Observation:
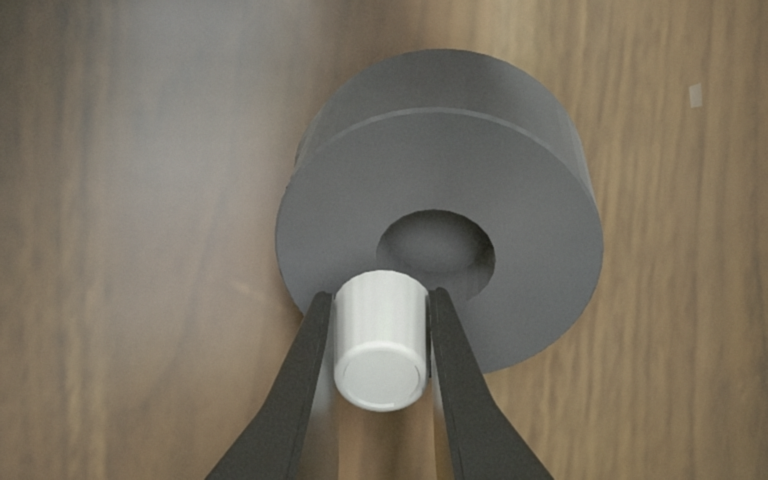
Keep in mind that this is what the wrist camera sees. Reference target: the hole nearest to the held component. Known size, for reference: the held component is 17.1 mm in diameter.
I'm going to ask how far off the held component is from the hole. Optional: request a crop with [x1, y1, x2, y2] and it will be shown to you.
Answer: [140, 110, 470, 440]
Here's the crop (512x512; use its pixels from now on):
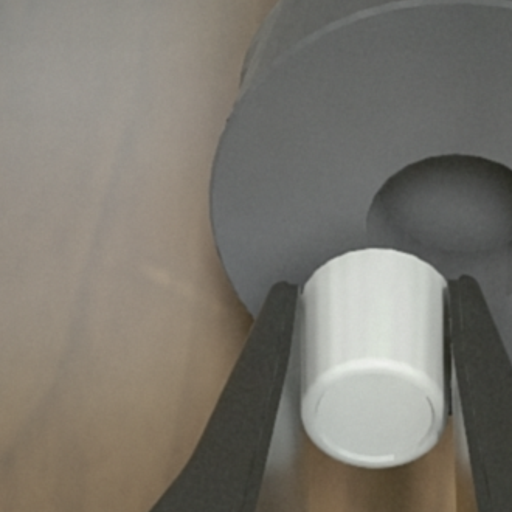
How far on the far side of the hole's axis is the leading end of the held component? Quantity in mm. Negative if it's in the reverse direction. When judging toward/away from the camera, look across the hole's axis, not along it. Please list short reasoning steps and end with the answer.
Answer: Leading end at (377, 308), hole at (458, 233)
Gap along the axis ≈ 2.0 mm
Pushed straight in, it lands at (379, 297)
Its miss has a component of 73.3 px away from the camera
Scale that way ≈ 7.31 px/mm
Offset = 73.3 / 7.31 = 10.0 mm
=> 10.0
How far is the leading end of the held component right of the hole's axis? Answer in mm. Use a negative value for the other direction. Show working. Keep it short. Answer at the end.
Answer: Leading end at (377, 308), hole at (458, 233)
Gap along the axis ≈ 2.0 mm
Pushed straight in, it lands at (379, 297)
Its miss has a component of 70.4 px left
Scale that way ≈ 9.16 px/mm
Offset = 70.4 / 9.16 = 7.7 mm
=> -7.7
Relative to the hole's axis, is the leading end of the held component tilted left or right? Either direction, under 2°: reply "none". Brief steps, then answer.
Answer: Leading end at (377, 308)
10 mm back along its center line: (375, 369)
If it were straight, that would be at (367, 369)
The difference has a component of 8.5 px right
At about 9.66 px/mm, that's 8.5 / 9.66 = 0.9 mm
Its tail end leans asin(0.9 / 10) = 5° that way, so its leading end points left
=> left
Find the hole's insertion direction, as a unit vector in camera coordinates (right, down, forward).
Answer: [0.10, -0.55, 0.83]
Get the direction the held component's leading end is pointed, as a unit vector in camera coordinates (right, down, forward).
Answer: [0.01, -0.56, 0.83]
